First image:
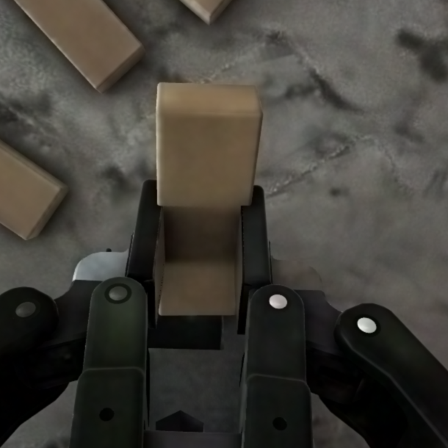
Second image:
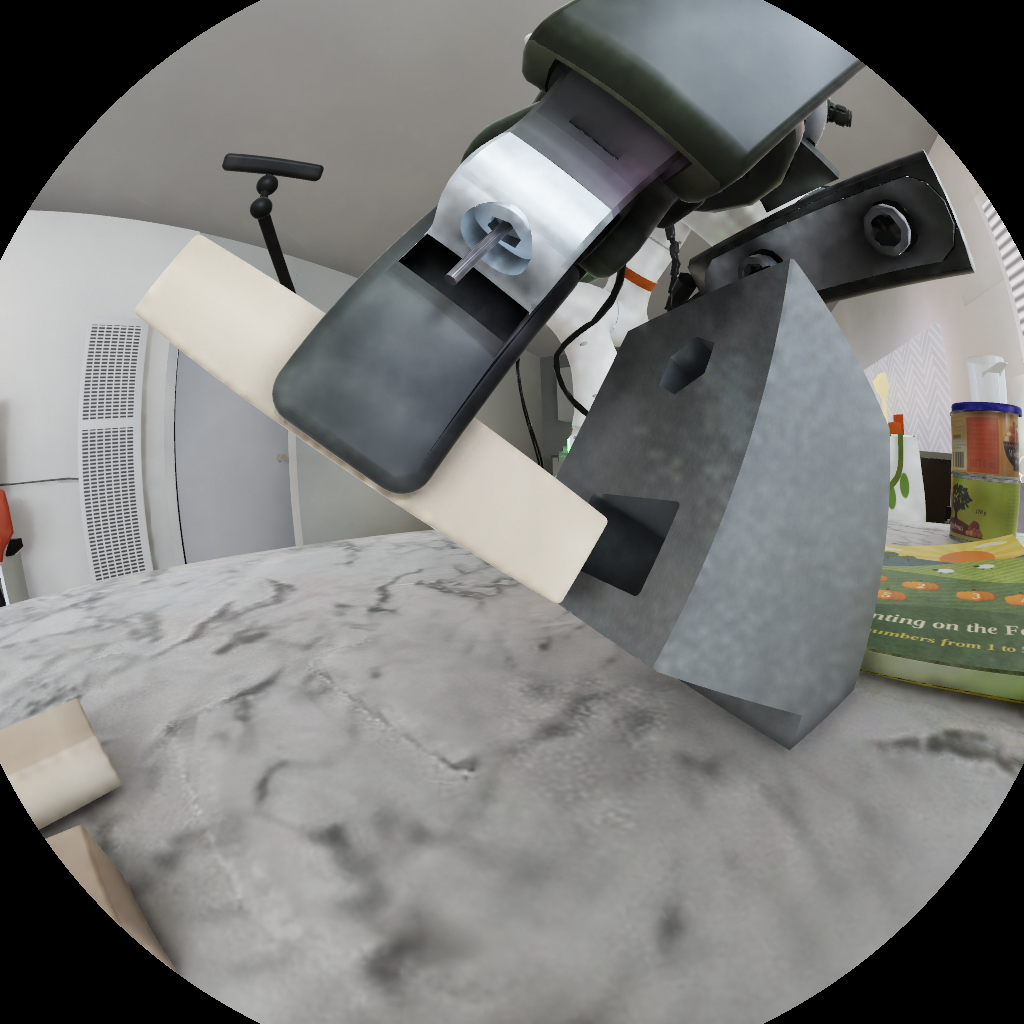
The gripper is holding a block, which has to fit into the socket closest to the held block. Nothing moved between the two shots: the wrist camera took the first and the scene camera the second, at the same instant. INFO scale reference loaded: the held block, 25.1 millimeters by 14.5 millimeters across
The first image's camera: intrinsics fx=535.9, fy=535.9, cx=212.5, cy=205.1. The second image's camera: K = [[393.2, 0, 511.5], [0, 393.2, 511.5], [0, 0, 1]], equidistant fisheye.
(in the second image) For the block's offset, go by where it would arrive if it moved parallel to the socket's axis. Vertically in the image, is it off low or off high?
Low
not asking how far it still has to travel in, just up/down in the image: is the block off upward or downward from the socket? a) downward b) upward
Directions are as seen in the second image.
a
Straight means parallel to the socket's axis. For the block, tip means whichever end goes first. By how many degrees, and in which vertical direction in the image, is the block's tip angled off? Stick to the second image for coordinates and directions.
5.8° down
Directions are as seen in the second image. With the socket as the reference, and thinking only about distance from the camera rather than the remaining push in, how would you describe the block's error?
Further from the camera than the target
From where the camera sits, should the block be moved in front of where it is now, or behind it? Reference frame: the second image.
in front
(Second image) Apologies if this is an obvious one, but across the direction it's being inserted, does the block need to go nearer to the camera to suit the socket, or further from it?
nearer
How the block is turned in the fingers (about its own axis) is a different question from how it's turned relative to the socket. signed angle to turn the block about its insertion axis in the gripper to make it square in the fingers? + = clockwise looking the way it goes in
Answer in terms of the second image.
+3.6°
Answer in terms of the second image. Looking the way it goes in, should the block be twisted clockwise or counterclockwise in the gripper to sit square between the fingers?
It should be twisted clockwise in the gripper.
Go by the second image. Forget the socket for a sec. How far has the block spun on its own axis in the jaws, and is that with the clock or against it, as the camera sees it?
3.6 degrees against the clock
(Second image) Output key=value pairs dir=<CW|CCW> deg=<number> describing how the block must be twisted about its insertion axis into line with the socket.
dir=CW deg=2.8
